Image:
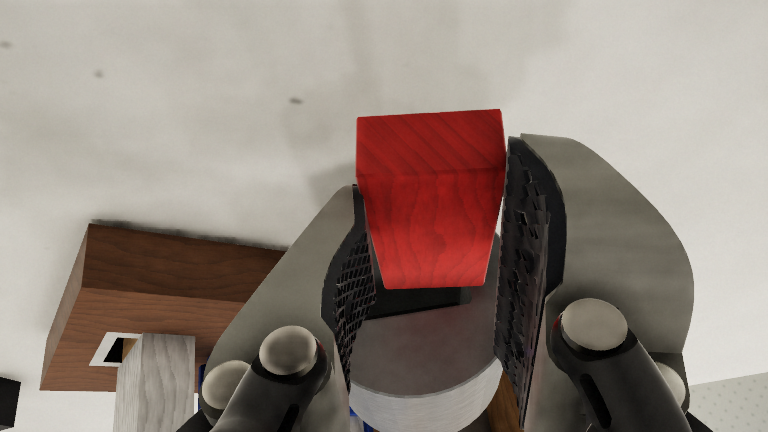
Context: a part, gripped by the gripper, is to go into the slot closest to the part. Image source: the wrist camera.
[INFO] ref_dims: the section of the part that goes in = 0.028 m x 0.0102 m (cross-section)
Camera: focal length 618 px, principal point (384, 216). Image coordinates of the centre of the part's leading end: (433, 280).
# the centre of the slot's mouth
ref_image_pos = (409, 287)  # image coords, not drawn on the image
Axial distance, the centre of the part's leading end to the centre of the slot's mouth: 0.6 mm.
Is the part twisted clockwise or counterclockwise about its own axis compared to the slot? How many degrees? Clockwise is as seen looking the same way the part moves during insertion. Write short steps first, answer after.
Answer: Across its leading end, its midline runs from (384, 281) to (483, 278)
Matched to the slot, that would run from (384, 288) to (482, 271)
So it's rolled about 8° clockwise
Answer: clockwise, 8 degrees

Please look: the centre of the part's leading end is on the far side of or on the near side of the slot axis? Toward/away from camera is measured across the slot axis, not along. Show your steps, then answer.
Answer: Leading end at (433, 280), slot at (409, 287)
Gap along the axis ≈ 0.6 mm
Pushed straight in, it lands at (433, 280)
Its miss has a component of 4.5 px to the far side
Scale that way ≈ 3.25 px/mm
Offset = 4.5 / 3.25 = 1.4 mm
Answer: far side

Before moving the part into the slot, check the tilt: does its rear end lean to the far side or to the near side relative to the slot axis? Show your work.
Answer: Leading end at (433, 280)
50 mm back along its center line: (431, 190)
If it were straight, that would be at (430, 184)
The difference has a component of 5.7 px to the near side
At about 3.97 px/mm, that's 5.7 / 3.97 = 1.4 mm
Its rear end leans asin(1.4 / 50) = 2° that way, so its leading end points to the far side
Answer: near side

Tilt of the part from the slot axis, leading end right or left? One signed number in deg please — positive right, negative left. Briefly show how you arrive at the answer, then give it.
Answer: Leading end at (433, 280)
50 mm back along its center line: (431, 190)
If it were straight, that would be at (430, 184)
The difference has a component of 0.4 px right
At about 4.72 px/mm, that's 0.4 / 4.72 = 0.1 mm
Its rear end leans asin(0.1 / 50) = 0° that way
Answer: 0

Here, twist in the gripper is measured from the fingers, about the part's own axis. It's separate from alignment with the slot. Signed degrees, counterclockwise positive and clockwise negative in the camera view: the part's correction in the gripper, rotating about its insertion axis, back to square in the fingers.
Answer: -2°

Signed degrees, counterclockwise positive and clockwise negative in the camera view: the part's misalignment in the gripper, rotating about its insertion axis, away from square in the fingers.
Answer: 2°

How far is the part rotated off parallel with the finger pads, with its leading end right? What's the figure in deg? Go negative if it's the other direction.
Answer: 0

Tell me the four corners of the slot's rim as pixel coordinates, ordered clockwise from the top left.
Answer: (348, 272), (461, 253), (473, 302), (354, 322)

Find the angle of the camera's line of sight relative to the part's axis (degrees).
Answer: 22 degrees

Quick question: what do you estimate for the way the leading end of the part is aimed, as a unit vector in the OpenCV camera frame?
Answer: [0.08, 0.47, 0.88]

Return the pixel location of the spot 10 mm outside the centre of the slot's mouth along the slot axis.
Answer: (407, 272)

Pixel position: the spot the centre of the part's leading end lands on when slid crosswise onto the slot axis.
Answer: (409, 286)

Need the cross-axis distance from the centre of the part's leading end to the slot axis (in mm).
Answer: 7.2 mm
